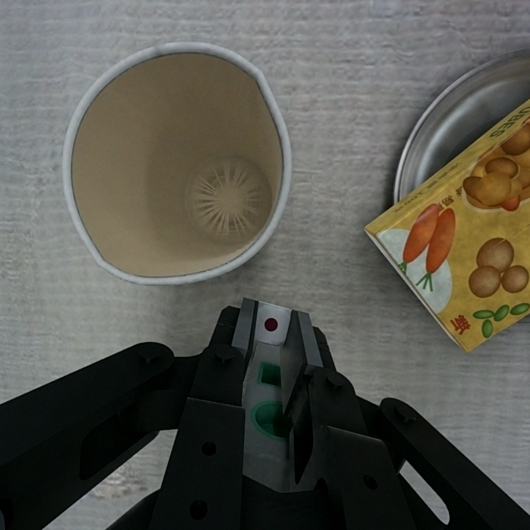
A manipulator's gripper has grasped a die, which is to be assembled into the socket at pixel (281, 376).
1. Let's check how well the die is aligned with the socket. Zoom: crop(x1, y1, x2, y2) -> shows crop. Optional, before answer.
crop(140, 280, 340, 480)
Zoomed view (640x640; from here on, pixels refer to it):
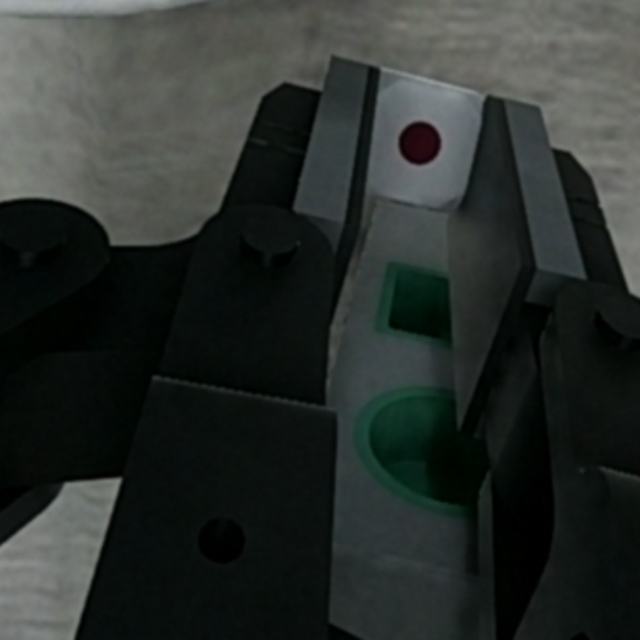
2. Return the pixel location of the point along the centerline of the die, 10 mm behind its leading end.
[416, 121]
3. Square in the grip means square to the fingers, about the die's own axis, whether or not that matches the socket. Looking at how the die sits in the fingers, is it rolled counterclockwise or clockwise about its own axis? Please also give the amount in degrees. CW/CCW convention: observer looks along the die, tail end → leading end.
Counterclockwise, 1°
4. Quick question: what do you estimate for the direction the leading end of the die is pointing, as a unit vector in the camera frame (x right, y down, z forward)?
[-0.25, 0.96, -0.10]
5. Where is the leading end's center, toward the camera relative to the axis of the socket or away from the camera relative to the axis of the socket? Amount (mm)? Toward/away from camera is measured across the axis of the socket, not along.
Toward, 16 mm
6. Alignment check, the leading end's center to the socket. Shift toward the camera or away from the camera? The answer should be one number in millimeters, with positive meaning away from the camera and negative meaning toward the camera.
16
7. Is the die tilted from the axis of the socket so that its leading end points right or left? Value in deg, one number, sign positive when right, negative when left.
-3
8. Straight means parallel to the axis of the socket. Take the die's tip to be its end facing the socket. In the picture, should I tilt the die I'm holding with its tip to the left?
No
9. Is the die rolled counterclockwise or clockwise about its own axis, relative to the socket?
Counterclockwise
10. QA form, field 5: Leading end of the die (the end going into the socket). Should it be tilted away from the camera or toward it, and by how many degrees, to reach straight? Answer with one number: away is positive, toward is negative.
14°
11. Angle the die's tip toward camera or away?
away
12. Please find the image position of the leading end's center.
[398, 192]
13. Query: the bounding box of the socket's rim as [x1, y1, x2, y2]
[387, 267, 515, 355]
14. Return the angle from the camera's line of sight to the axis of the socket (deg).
62°
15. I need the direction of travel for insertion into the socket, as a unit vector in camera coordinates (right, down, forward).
[-0.18, 0.98, 0.13]
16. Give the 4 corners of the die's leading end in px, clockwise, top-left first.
[341, 169], [444, 194], [463, 217], [345, 189]
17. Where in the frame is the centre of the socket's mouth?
[452, 308]
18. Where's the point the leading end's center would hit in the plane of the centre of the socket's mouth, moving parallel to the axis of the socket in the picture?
[369, 345]
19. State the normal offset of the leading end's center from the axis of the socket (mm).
19 mm
